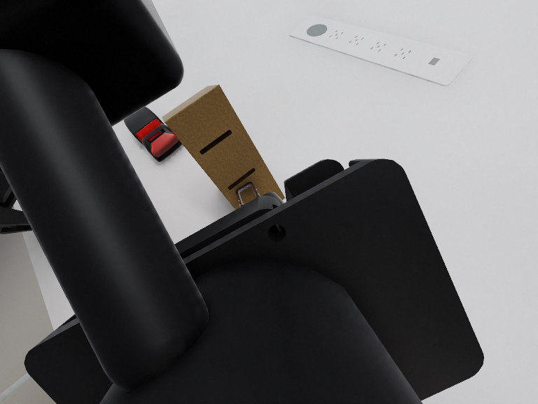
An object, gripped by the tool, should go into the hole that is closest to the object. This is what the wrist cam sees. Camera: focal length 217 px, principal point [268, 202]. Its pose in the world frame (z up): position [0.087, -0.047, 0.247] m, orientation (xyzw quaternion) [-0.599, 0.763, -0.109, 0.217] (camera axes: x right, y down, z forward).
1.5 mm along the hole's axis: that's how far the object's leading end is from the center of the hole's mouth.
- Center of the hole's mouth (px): [241, 178]
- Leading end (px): [243, 185]
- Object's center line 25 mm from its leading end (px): [249, 200]
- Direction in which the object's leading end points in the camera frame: [-0.29, -0.56, 0.78]
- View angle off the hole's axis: 27°
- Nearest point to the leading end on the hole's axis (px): [242, 179]
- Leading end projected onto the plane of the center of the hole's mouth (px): [243, 185]

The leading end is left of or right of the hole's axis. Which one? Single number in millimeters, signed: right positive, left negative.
1.2

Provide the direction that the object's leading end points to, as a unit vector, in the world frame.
[0.90, 0.20, -0.39]

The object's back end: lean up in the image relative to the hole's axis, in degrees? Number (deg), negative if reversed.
-9

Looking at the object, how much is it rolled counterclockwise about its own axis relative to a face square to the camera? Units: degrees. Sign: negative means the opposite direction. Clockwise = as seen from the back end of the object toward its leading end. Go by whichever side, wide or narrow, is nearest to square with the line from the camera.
11

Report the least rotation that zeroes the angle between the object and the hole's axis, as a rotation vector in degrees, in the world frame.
[4, 6, 11]

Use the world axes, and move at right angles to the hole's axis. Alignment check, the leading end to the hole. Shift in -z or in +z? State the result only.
+z

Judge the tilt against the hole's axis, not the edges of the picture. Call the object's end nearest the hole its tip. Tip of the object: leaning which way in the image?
Right

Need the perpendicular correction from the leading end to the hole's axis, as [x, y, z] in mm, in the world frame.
[3.6, -0.8, 5.7]

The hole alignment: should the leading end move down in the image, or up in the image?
Up
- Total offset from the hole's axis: 6.8 mm
